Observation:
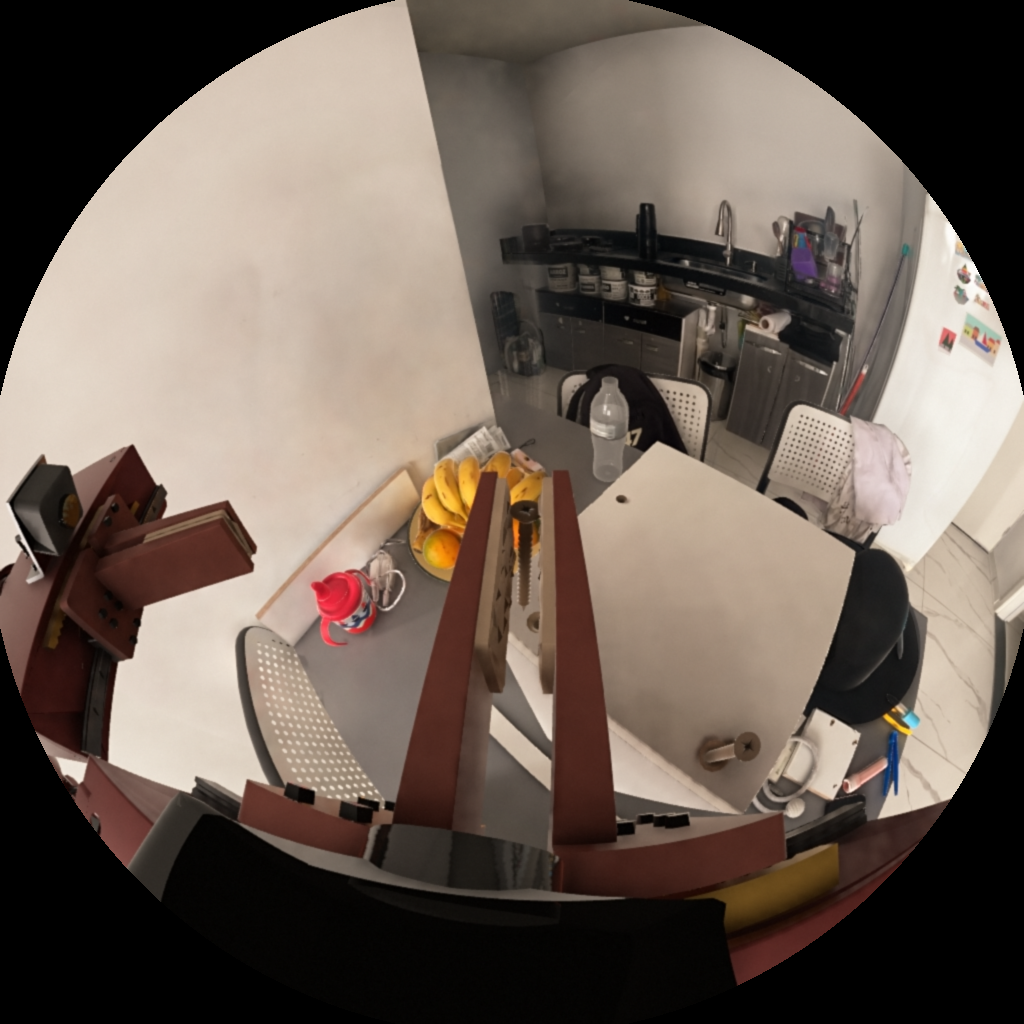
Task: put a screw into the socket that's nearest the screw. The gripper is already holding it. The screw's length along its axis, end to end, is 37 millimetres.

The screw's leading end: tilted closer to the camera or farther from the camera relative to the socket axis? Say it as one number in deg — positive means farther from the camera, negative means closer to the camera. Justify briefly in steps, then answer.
Leading end at [523, 611]
30 mm back along its center line: [525, 532]
If it were straight, that would be at [507, 550]
The difference has a component of 15.3 px farther from the camera
At about 3.51 px/mm, that's 15.3 / 3.51 = 4.4 mm
Its top leans asin(4.4 / 30) = 8° that way, so its leading end points closer to the camera
So: -8
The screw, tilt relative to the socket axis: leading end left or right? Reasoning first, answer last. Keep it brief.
Leading end at [523, 611]
30 mm back along its center line: [525, 532]
If it were straight, that would be at [507, 550]
The difference has a component of 22.3 px right
At about 4.48 px/mm, that's 22.3 / 4.48 = 5.0 mm
Its top leans asin(5.0 / 30) = 10° that way, so its leading end points left
So: Left
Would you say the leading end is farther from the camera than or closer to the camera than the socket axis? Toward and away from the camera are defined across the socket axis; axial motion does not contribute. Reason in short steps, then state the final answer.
Leading end at [523, 611], socket at [538, 622]
Gap along the axis ≈ 13.2 mm
Pushed straight in, it lands at [528, 629]
Its miss has a component of 4.8 px closer to the camera
Scale that way ≈ 2.81 px/mm
Offset = 4.8 / 2.81 = 1.7 mm
So: Closer
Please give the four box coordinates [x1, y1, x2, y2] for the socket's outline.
[528, 613, 548, 631]
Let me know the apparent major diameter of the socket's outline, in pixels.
20
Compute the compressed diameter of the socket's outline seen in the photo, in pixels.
18
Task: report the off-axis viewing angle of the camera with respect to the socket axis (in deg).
25
